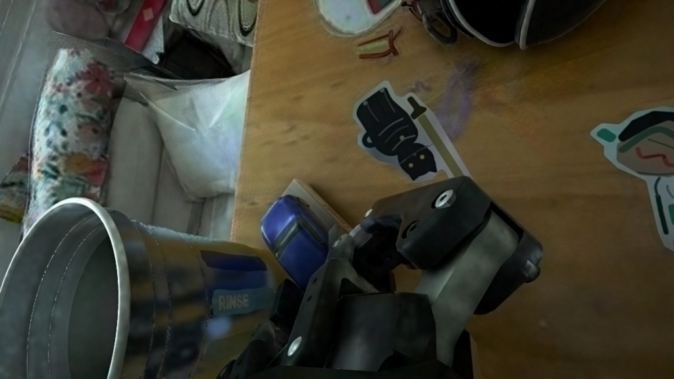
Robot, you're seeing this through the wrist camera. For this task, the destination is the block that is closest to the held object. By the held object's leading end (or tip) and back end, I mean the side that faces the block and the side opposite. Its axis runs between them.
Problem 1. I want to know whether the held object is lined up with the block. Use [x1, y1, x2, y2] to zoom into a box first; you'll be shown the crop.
[240, 139, 480, 379]
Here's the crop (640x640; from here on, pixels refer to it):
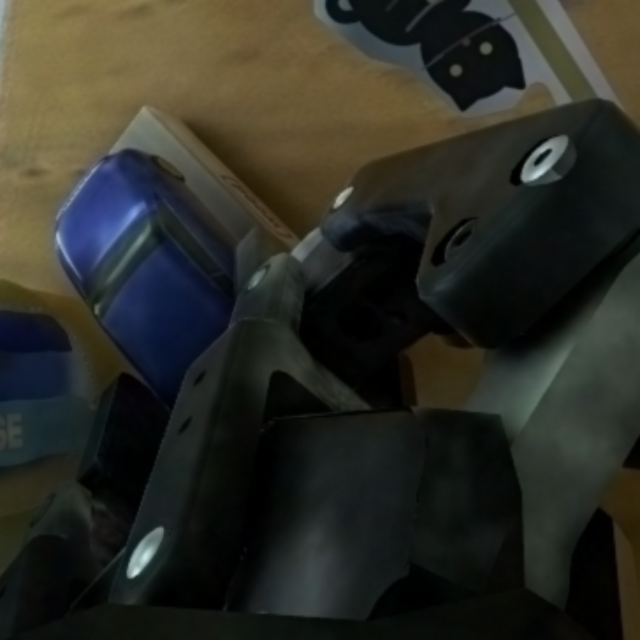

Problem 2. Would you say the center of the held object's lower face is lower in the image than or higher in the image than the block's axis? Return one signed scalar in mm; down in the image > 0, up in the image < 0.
9.8

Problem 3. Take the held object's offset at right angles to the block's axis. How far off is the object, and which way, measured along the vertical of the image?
9.8 mm toward the bottom

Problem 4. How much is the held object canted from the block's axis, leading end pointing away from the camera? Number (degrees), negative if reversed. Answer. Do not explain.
0

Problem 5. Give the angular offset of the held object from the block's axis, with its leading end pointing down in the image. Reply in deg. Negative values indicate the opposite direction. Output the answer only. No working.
-1

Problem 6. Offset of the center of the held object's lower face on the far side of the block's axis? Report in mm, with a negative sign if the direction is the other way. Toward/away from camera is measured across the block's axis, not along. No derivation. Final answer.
-2.8

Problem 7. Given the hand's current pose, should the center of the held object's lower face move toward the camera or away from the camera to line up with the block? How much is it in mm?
2.8 mm away

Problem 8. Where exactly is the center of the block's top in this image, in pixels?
(207, 243)

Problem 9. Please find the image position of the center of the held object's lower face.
(193, 287)

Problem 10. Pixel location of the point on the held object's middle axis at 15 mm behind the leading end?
(152, 283)

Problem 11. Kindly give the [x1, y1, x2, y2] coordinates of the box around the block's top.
[85, 102, 358, 410]

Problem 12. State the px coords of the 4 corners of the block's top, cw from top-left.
(144, 102), (358, 320), (282, 410), (85, 181)

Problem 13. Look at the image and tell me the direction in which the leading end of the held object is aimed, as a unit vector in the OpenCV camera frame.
[0.48, 0.19, 0.86]

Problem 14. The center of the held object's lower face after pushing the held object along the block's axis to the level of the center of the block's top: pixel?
(210, 289)

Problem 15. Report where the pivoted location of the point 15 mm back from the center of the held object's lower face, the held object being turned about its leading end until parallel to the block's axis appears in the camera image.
(152, 282)

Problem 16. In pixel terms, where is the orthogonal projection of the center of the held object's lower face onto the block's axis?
(190, 240)
